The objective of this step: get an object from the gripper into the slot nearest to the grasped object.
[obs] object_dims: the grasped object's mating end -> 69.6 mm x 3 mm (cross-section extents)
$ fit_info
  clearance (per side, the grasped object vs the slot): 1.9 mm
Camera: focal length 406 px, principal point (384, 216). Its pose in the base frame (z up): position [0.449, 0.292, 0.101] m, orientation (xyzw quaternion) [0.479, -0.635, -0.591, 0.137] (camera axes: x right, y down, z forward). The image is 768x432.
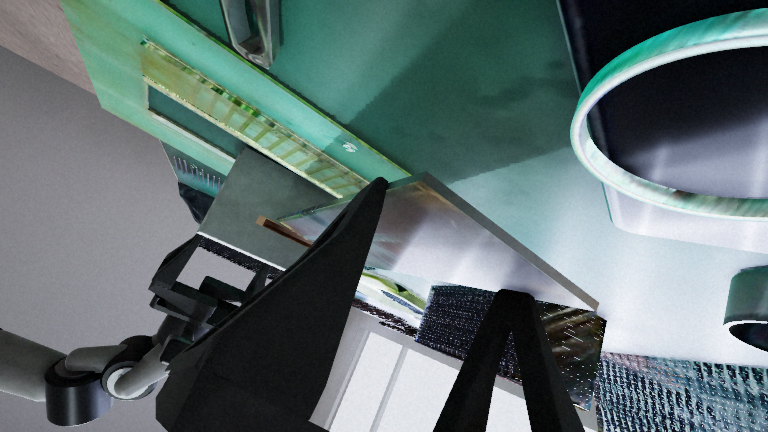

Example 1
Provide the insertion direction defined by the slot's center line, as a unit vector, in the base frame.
[-0.44, 0.90, 0.00]

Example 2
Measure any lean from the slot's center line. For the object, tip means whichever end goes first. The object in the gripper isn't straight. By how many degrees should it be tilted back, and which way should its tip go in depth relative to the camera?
5°, tip toward the camera

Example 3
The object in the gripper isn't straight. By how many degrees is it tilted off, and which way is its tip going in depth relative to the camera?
5°, tip away from the camera

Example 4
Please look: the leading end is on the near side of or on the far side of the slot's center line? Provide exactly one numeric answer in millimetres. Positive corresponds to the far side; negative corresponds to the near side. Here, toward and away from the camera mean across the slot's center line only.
5.8

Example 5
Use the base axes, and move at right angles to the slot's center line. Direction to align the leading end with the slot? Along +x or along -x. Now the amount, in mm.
+x, 4.7 mm

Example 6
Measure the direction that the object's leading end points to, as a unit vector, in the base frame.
[-0.51, 0.86, -0.05]

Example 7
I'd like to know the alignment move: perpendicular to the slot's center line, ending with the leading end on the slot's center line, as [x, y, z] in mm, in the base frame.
[4.7, 2.3, 2.6]

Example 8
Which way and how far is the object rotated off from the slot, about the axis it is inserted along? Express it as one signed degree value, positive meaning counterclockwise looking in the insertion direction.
-7°

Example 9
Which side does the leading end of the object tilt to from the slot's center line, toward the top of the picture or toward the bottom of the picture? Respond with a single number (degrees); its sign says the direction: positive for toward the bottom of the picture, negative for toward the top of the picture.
-1

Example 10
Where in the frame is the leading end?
(311, 240)

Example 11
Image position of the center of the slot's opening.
(302, 240)

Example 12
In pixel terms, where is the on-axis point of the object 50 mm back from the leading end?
(325, 240)

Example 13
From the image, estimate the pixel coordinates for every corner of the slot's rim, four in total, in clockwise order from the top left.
(266, 218), (338, 253), (335, 260), (262, 225)

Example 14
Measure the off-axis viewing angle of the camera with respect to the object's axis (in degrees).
12 degrees

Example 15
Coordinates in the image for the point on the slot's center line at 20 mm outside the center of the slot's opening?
(308, 240)

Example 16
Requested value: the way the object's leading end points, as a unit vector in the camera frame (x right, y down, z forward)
[-0.38, 0.05, 0.92]

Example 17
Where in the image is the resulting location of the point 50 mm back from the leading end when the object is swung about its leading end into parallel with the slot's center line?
(331, 239)

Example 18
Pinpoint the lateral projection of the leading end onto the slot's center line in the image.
(304, 240)

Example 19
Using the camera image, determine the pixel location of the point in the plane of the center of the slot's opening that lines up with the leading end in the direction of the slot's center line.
(308, 240)
